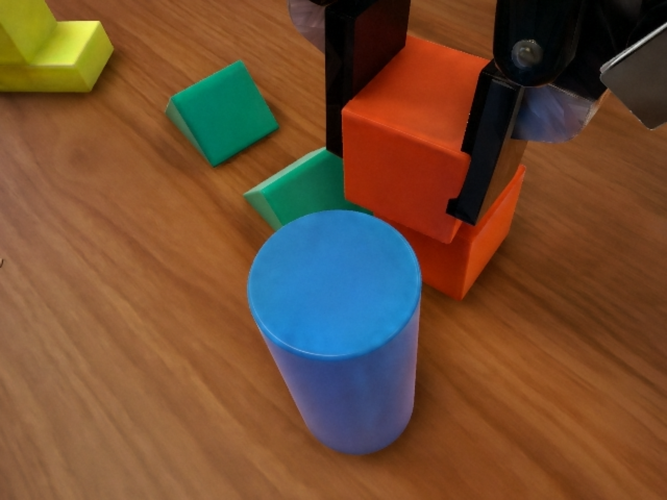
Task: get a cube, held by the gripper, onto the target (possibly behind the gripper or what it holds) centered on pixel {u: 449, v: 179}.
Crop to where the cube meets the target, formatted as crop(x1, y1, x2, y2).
crop(280, 40, 590, 350)
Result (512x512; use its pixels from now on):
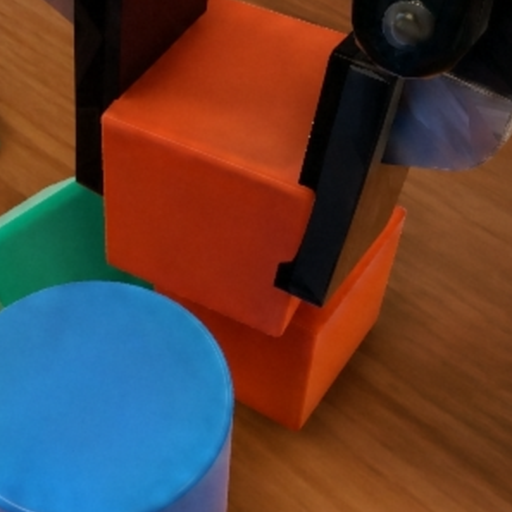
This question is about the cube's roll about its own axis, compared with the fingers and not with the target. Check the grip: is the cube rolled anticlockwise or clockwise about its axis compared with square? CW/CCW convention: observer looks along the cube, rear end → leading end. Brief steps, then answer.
Across its leading end, its midline runs from (151, 201) to (320, 269)
Square in the fingers, that would run from (155, 195) to (316, 276)
So it's rolled about 5° anticlockwise
=> Anticlockwise
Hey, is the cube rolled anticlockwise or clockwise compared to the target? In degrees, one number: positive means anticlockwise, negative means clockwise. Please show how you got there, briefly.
Across its leading end, its midline runs from (151, 201) to (320, 269)
Matched to the target, that would run from (156, 195) to (315, 277)
So it's rolled about 6° anticlockwise
=> +6
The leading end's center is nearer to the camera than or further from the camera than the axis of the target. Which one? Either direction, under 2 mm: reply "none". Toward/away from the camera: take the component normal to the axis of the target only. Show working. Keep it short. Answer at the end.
Leading end at (232, 234), target at (279, 230)
Gap along the axis ≈ 2.3 mm
Pushed straight on, it lands at (232, 244)
Its miss has a component of 16.6 px nearer to the camera
Scale that way ≈ 4.83 px/mm
Offset = 16.6 / 4.83 = 3.4 mm
=> Nearer
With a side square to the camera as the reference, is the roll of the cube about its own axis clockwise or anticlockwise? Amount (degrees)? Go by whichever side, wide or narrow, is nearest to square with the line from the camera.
19 deg clockwise
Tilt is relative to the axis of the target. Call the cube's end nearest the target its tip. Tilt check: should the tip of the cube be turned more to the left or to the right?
right
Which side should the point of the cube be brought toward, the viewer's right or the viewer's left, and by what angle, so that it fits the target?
The viewer's right, 4°
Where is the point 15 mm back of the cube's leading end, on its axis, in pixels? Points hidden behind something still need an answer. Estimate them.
(243, 165)
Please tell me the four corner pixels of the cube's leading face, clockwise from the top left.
(193, 143), (357, 205), (278, 341), (104, 265)
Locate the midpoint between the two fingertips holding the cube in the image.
(228, 209)
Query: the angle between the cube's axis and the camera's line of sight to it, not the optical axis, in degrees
41
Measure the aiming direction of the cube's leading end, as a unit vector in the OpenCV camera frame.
[0.04, 0.55, 0.84]
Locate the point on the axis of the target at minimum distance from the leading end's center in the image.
(280, 220)
